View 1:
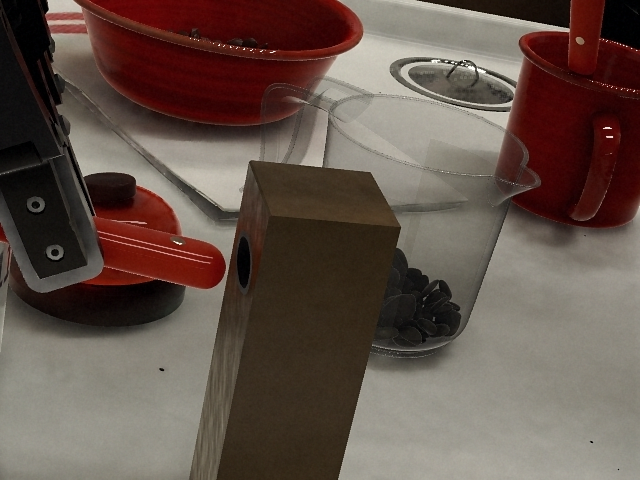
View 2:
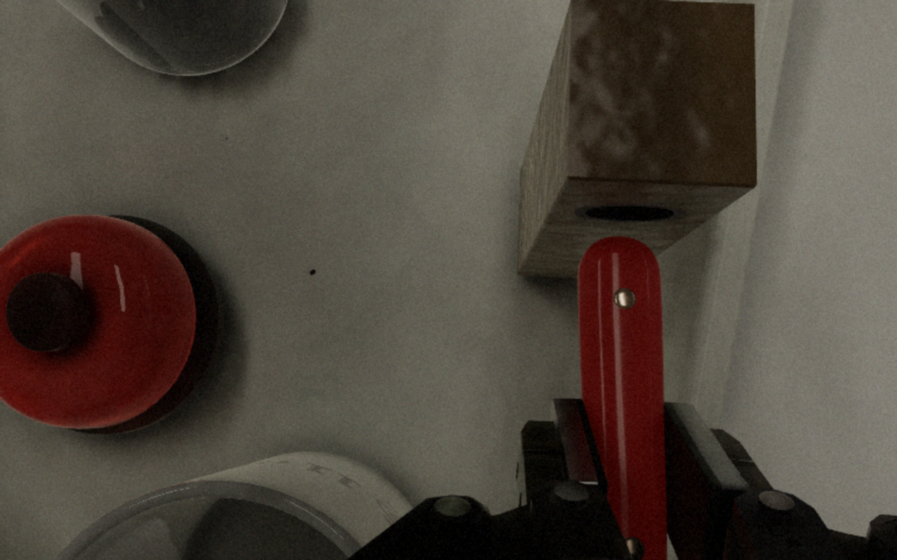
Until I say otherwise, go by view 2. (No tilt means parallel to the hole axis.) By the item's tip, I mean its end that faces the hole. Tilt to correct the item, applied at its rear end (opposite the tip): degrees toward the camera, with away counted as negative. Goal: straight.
-9°

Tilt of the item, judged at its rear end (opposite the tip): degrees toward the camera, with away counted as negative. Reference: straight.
9°

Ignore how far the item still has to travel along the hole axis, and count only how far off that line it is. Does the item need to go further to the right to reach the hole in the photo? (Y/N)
Y

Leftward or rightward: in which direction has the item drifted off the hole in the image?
Leftward

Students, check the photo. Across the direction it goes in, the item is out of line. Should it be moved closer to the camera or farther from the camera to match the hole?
Closer

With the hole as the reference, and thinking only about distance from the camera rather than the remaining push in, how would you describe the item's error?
Further from the camera than the target

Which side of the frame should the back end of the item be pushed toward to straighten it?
Left

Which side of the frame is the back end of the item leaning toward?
Right

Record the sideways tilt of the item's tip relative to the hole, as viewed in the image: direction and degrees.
Left, 2°
